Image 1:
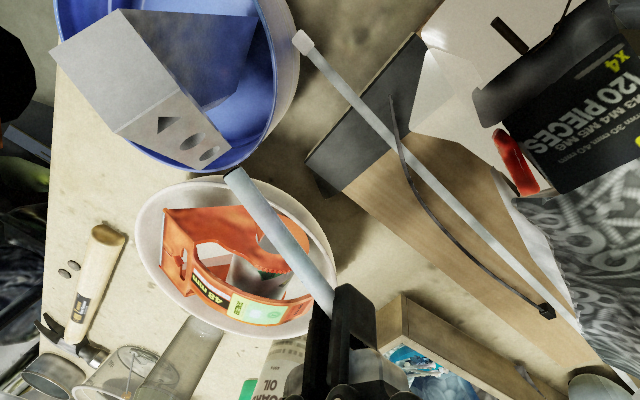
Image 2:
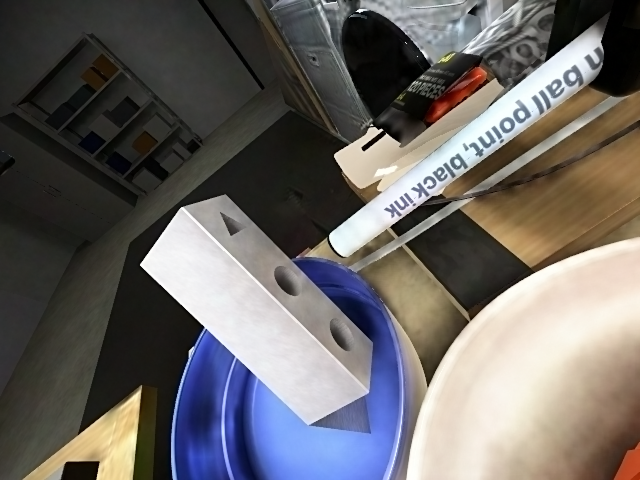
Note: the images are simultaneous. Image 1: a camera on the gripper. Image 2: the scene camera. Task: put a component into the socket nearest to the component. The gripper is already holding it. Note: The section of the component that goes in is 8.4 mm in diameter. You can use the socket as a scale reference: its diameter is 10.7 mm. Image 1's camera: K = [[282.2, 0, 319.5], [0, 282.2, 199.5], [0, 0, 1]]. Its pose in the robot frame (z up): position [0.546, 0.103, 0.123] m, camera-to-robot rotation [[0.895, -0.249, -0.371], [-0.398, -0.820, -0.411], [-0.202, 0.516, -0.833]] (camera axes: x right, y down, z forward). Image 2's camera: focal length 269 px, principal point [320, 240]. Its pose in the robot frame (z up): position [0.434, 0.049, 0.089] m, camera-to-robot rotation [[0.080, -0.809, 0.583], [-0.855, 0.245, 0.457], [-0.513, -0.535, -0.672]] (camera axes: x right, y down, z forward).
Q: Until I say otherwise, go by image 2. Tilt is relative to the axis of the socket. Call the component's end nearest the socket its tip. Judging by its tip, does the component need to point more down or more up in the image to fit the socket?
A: down
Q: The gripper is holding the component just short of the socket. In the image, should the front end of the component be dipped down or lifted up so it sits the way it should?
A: down
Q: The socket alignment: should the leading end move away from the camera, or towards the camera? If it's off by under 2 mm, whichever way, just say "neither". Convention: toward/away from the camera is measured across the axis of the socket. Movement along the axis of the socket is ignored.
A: towards
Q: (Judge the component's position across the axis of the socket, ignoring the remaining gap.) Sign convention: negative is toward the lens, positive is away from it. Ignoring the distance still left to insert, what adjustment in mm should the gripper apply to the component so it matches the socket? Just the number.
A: -4.5
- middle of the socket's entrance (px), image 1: [192, 141]
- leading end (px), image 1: [231, 171]
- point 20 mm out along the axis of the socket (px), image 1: [226, 184]
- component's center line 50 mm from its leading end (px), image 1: [307, 272]
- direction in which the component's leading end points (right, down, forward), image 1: [-0.58, -0.81, -0.11]
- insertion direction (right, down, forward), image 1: [-0.61, -0.79, -0.05]
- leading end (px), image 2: [335, 247]
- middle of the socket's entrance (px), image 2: [288, 280]
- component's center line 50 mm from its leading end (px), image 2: [508, 116]
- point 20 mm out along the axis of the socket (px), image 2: [335, 238]
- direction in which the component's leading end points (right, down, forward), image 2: [-0.71, 0.57, 0.41]
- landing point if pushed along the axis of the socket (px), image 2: [298, 279]
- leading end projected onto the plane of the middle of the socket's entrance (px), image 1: [204, 136]
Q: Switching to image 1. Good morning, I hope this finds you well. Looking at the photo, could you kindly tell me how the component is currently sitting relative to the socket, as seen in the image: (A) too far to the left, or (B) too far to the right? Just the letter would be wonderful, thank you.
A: B
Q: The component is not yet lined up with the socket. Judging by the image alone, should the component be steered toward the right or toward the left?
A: Toward the left
